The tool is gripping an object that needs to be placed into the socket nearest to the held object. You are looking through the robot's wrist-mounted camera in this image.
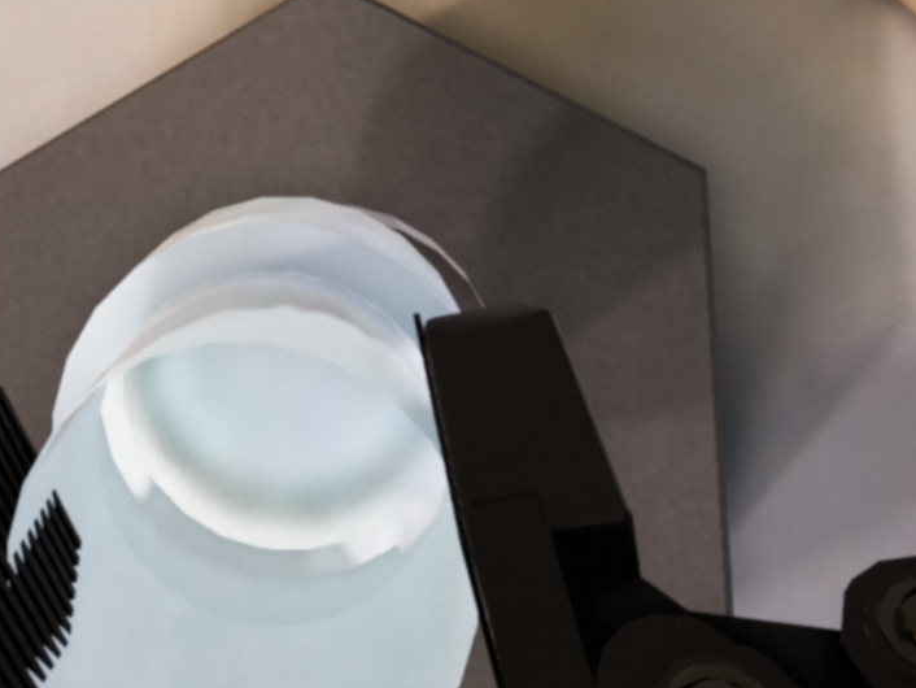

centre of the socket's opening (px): (321, 383)
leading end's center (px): (285, 382)
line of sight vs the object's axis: 16.6°
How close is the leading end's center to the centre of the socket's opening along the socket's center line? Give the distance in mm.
Can't tell exactly from nearly end-on: about 18 to 33 mm. A look from the side would settle it.
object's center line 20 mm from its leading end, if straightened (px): (241, 384)
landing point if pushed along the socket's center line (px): (322, 381)
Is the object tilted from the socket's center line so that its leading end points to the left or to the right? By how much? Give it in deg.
left, 5.9°
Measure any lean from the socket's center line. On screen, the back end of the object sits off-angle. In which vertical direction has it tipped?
Down
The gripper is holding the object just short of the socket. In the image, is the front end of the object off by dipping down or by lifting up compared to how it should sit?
up
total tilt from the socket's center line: 16.8°
